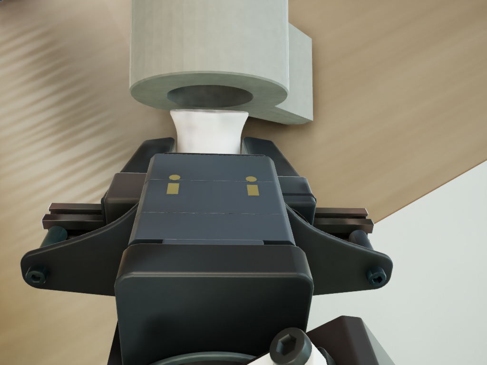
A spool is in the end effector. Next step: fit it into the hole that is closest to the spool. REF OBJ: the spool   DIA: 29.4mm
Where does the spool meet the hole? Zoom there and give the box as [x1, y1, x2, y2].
[120, 30, 300, 210]
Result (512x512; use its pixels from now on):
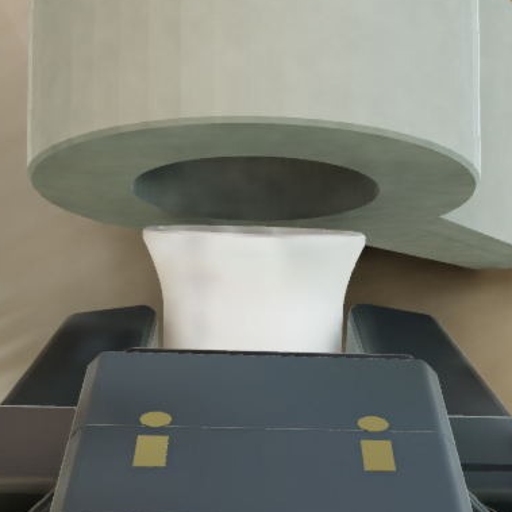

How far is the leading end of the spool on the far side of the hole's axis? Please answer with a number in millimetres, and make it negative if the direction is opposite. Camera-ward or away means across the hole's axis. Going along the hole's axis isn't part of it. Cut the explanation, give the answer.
2.5

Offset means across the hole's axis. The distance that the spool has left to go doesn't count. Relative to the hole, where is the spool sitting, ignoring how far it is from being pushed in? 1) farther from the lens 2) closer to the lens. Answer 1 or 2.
1
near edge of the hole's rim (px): (256, 156)
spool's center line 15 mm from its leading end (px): (253, 342)
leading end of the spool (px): (254, 230)
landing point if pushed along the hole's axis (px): (254, 196)

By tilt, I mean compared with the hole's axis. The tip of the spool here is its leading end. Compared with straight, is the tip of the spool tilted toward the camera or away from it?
The tip is tilted 15° toward the camera.

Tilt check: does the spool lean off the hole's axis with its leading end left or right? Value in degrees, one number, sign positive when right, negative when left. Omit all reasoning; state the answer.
1

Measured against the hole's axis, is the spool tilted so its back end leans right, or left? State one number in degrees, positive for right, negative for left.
-1
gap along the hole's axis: 4.5 mm
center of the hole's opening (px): (256, 191)
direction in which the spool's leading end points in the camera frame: [0.03, -0.98, -0.19]
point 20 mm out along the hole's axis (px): (256, 342)
